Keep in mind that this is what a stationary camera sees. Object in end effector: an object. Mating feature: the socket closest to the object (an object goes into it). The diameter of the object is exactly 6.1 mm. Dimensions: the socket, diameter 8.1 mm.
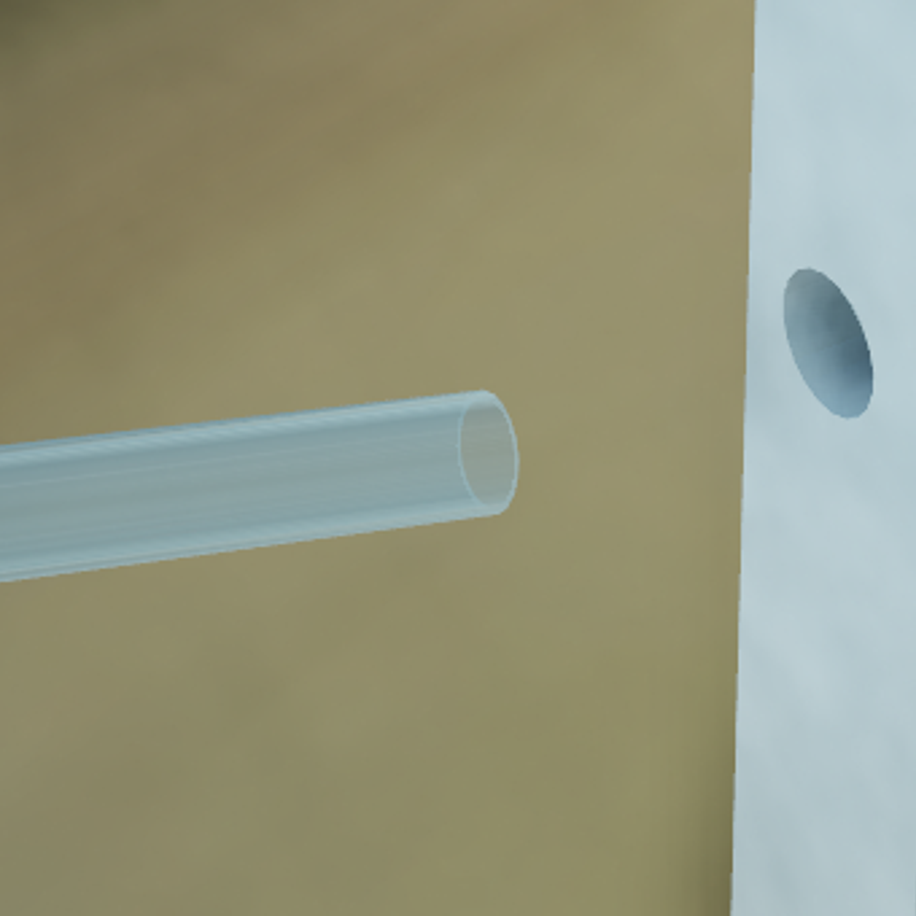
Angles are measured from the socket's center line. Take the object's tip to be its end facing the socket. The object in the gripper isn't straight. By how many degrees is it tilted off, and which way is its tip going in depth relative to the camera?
6°, tip away from the camera
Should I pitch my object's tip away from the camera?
No.
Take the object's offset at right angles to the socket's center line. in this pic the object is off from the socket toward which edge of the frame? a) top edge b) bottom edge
a
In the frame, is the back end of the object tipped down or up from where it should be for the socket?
up
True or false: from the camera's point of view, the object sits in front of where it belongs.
False
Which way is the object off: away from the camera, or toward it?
away
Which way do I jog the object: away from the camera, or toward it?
toward
